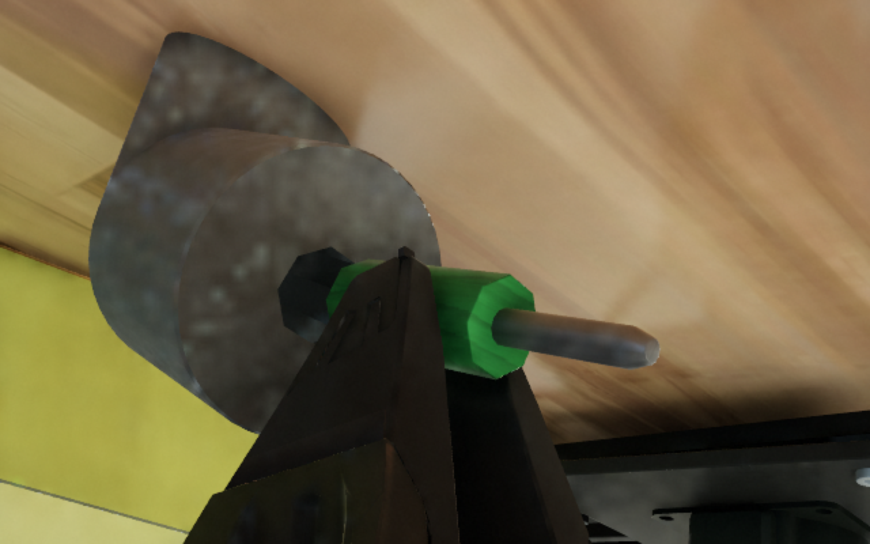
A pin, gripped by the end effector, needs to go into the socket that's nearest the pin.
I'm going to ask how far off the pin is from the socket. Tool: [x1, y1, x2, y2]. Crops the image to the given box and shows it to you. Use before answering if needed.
[250, 150, 630, 530]
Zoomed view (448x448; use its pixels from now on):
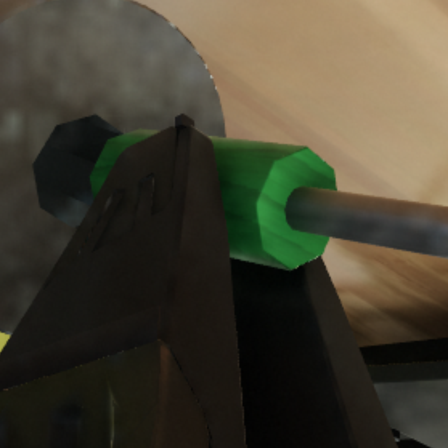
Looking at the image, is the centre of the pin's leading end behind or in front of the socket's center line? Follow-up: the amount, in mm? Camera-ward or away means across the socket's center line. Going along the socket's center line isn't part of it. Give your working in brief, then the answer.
Leading end at (131, 181), socket at (84, 171)
Gap along the axis ≈ 6.2 mm
Pushed straight in, it lands at (107, 172)
Its miss has a component of 21.7 px away from the viewer
Scale that way ≈ 6.31 px/mm
Offset = 21.7 / 6.31 = 3.4 mm
Answer: 3.4 mm behind
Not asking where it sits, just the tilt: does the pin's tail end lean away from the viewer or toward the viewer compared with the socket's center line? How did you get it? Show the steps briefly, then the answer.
If it were straight, the pin would be seen about 34° from end-on
It's seen about 39° from end-on
Its tail end leans 39 - 34 = 5° away from the viewer, so its leading end points toward the viewer
Answer: away
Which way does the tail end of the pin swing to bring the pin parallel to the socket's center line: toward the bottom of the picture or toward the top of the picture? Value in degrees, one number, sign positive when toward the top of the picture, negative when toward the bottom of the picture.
-7
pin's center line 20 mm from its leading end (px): (235, 198)
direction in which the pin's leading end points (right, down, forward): [-0.67, -0.08, 0.74]
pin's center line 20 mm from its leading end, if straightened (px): (219, 215)
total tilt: 8 degrees
